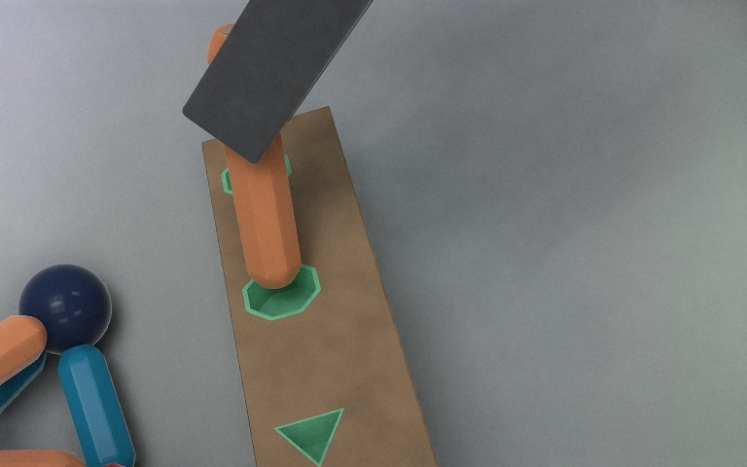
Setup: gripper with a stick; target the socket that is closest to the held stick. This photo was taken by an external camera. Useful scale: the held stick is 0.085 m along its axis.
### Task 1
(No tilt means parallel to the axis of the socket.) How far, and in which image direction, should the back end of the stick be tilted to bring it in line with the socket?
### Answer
8° to the left

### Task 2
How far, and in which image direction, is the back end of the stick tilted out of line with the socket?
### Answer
8° to the right

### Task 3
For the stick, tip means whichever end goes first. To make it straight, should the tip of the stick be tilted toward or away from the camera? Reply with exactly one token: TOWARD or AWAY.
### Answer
AWAY

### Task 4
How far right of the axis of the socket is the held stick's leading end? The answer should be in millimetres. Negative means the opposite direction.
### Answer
-0.4

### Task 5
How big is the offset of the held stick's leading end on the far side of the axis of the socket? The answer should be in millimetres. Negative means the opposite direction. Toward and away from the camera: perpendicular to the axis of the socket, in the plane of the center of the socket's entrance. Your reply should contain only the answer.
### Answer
3.1

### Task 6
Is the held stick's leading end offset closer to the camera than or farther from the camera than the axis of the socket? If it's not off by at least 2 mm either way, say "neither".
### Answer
Farther
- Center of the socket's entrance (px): (281, 289)
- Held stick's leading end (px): (276, 280)
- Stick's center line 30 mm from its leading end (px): (262, 197)
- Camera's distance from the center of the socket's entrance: 41.2 cm
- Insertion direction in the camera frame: [0.19, 0.71, 0.67]
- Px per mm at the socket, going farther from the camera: 2.2
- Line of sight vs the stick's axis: 59°
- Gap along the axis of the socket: 1.6 mm
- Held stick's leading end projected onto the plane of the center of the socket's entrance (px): (277, 283)
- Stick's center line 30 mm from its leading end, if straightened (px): (252, 211)
